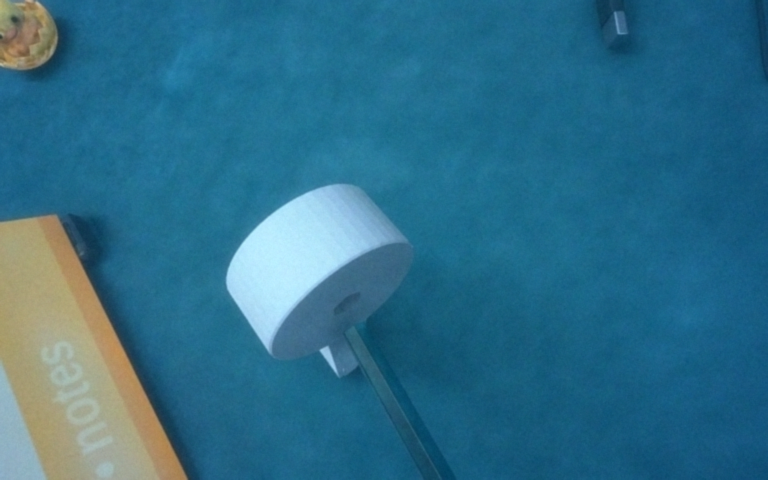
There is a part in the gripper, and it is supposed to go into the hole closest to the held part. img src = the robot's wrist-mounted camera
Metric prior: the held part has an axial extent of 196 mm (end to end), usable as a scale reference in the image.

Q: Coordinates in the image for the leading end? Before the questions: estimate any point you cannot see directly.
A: (353, 329)
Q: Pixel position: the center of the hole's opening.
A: (347, 303)
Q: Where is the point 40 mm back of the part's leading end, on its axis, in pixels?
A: (423, 450)
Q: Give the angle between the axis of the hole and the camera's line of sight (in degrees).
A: 71°
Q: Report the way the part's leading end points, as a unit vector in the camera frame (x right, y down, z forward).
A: [-0.50, -0.75, 0.44]
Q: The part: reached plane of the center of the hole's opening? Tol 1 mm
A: No
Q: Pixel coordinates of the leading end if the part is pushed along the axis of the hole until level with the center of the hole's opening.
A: (343, 316)
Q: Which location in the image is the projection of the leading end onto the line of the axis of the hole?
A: (357, 316)
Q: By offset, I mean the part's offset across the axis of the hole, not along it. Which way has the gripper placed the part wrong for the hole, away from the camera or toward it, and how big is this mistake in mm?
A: Away from the camera, 7.6 mm.
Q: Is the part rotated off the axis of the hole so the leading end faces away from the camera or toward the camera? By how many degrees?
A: Away, 3°
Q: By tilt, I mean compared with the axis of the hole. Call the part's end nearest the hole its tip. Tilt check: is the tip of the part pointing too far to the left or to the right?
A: right
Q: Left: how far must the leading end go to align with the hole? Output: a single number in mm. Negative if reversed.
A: -3.1
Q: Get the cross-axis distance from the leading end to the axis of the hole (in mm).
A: 8.3 mm
